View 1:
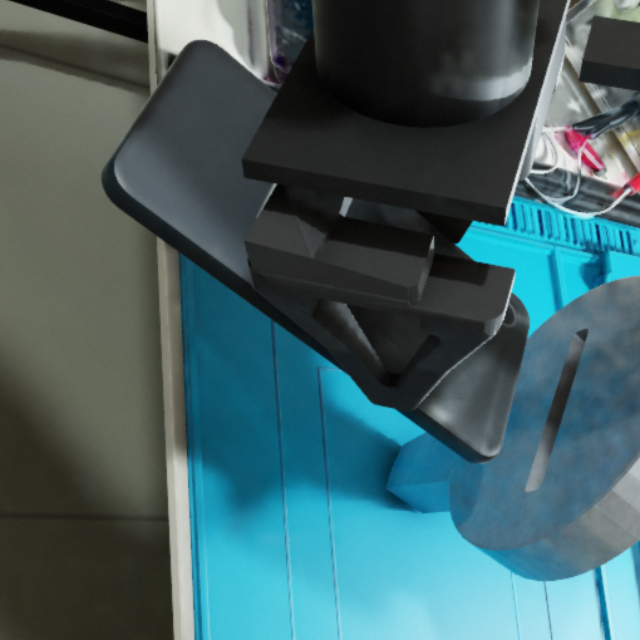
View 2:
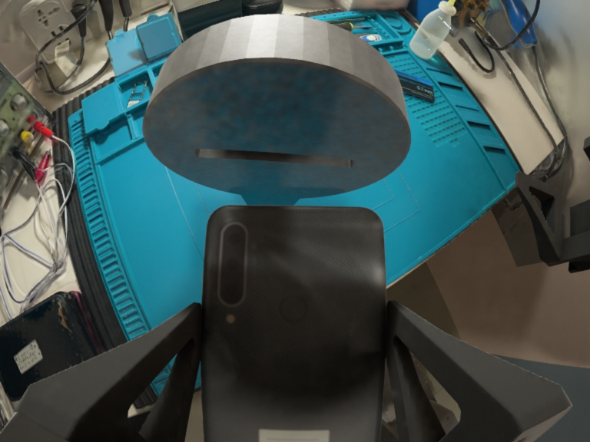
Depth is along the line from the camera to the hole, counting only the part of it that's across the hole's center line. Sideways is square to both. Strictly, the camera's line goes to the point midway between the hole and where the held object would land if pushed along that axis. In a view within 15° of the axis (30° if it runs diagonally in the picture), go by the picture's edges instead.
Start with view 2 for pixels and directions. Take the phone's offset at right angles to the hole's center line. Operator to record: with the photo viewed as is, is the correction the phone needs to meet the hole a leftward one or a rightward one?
Leftward

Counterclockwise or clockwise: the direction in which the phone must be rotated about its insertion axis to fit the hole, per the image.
clockwise

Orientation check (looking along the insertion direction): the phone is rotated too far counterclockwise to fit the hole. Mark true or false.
True

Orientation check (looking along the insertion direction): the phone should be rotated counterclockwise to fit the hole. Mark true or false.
False

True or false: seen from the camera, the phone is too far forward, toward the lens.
True

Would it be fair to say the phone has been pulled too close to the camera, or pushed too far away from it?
pulled
